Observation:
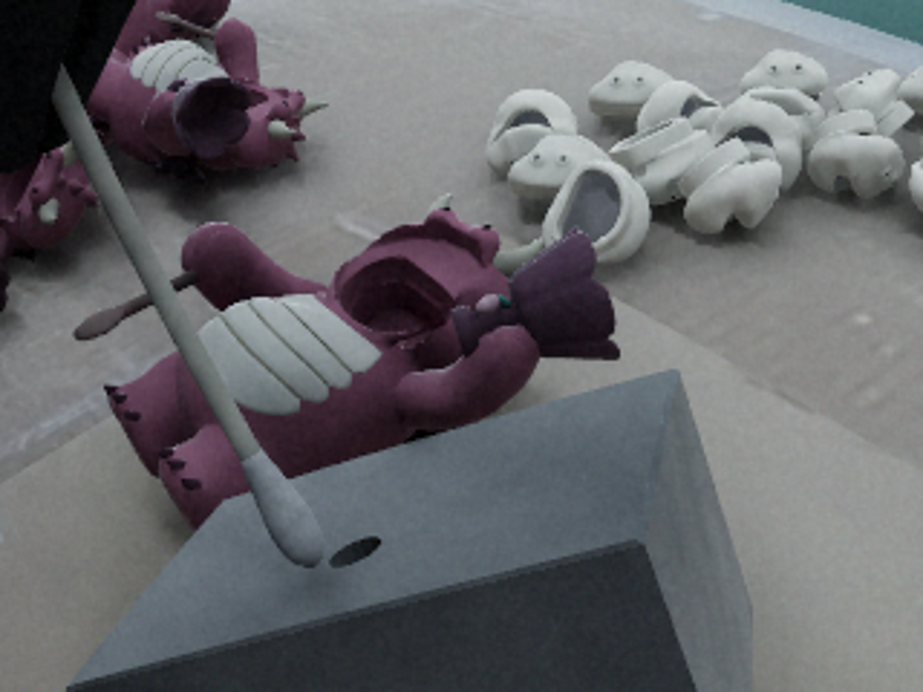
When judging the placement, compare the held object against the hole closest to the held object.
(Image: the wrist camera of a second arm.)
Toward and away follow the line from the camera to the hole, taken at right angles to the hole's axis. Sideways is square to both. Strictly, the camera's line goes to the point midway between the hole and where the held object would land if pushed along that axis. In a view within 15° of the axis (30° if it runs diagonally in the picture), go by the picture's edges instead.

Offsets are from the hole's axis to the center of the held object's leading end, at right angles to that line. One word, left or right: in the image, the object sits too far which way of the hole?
left
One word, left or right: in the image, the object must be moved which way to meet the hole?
right
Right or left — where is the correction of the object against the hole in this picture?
Right
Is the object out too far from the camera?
No
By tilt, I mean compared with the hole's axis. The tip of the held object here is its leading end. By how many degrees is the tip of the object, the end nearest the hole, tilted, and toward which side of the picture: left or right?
5° to the right
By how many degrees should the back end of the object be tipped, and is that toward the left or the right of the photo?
5°, toward the right.
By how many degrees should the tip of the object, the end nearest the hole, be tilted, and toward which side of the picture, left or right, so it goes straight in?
5° to the left
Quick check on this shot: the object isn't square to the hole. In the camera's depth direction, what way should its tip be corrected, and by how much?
Toward the camera, 3°
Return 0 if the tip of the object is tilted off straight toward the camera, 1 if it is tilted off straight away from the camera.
1
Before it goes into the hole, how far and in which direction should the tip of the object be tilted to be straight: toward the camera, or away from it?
3° toward the camera
